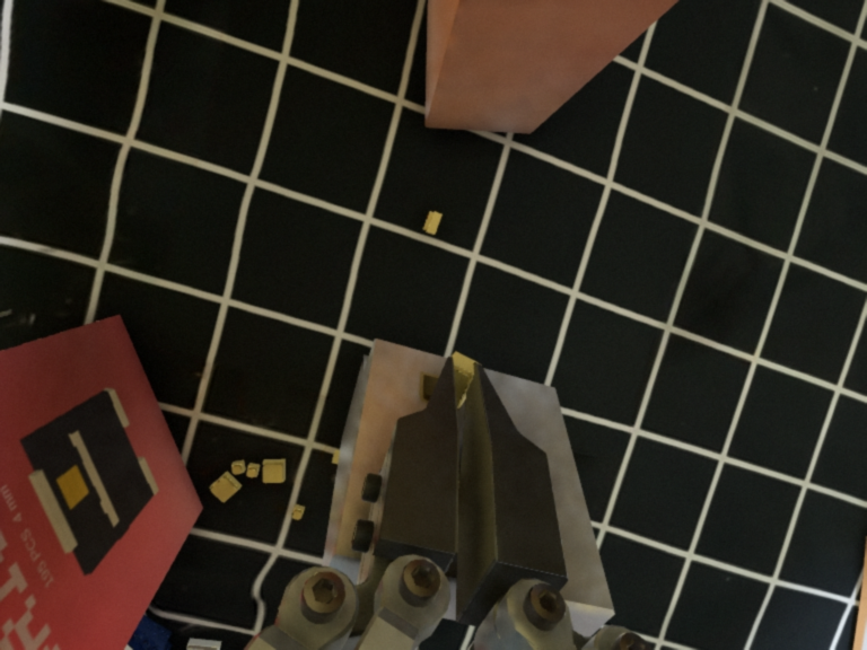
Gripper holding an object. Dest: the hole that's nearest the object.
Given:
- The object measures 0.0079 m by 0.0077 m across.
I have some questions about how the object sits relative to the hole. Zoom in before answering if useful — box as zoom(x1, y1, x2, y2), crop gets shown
zoom(400, 350, 520, 470)
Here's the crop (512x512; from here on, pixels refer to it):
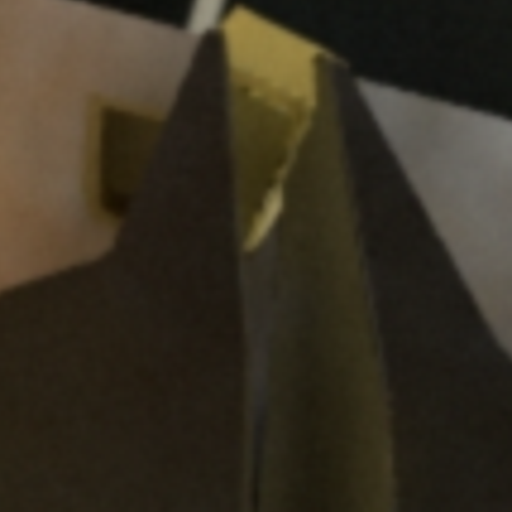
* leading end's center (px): (209, 205)
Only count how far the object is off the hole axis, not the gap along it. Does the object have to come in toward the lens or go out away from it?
out
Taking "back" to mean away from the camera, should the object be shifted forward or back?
back
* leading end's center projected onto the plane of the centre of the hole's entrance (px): (201, 222)
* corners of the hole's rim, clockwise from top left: (102, 104), (244, 143), (247, 250), (96, 210)
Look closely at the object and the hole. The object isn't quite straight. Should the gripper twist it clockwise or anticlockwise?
anticlockwise
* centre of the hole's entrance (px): (173, 175)
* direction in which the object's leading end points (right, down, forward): [-0.32, 0.83, 0.47]
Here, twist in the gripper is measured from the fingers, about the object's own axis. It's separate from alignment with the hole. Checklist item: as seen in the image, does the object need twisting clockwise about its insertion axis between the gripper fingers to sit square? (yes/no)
No
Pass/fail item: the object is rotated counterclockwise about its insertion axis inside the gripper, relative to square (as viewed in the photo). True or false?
False
